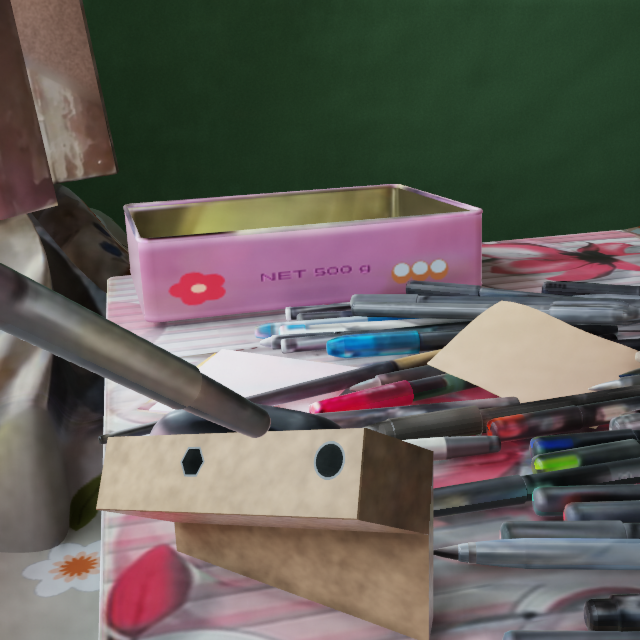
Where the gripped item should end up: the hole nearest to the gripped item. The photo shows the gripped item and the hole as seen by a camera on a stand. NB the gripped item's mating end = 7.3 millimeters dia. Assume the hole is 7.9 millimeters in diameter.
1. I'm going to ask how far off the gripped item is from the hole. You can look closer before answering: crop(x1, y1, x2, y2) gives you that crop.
crop(140, 300, 400, 560)
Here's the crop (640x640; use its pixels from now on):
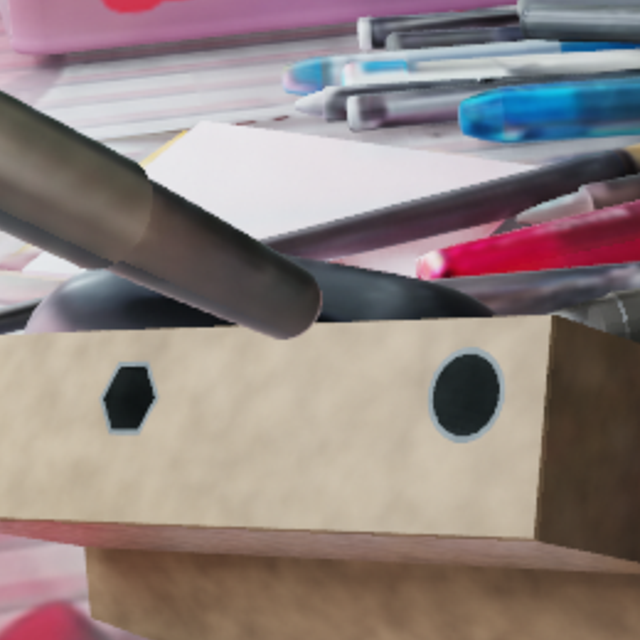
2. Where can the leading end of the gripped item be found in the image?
[297, 307]
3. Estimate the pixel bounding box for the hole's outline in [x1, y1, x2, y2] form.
[432, 353, 500, 436]
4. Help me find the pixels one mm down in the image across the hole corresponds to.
10.6
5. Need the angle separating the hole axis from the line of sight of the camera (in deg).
38 deg
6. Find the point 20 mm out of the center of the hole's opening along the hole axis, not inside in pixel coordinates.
[333, 357]
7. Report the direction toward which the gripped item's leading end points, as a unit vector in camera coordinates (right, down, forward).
[0.53, 0.38, 0.76]
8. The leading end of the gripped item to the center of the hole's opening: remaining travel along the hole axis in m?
0.026 m
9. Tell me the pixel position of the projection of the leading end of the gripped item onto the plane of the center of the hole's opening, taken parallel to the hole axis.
[473, 361]
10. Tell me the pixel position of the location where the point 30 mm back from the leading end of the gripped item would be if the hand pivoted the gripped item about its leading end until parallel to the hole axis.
[44, 231]
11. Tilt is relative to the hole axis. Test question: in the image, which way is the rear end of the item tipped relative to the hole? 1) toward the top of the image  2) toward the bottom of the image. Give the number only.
1
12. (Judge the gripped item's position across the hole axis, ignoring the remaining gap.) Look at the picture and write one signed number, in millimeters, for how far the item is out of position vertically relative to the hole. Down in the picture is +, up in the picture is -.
-3 mm
